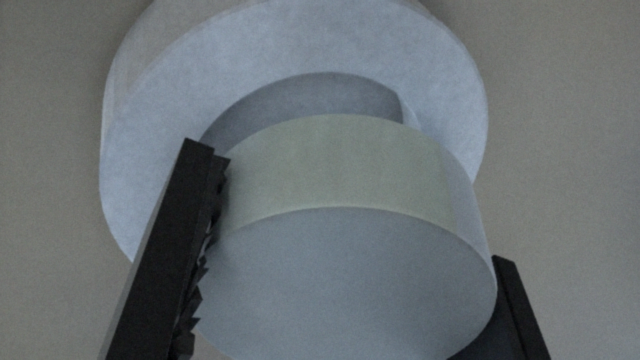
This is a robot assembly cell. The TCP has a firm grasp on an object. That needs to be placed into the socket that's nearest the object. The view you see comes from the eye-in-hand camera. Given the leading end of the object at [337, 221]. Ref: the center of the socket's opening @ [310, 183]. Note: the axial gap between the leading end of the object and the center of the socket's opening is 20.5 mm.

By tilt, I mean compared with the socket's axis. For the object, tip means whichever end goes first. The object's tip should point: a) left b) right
a

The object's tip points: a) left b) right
b

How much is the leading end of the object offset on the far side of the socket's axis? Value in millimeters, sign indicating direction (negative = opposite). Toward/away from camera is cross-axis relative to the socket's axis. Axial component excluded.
-2.7

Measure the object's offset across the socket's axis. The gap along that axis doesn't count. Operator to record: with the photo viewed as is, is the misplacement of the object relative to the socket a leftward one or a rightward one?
Rightward

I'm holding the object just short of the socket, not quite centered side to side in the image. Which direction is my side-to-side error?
Rightward.
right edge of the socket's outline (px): [422, 135]
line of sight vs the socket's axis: 42°
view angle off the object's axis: 48°
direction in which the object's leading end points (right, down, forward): [0.01, -0.69, 0.73]
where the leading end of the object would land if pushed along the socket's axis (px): [316, 173]
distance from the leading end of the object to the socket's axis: 3.8 mm
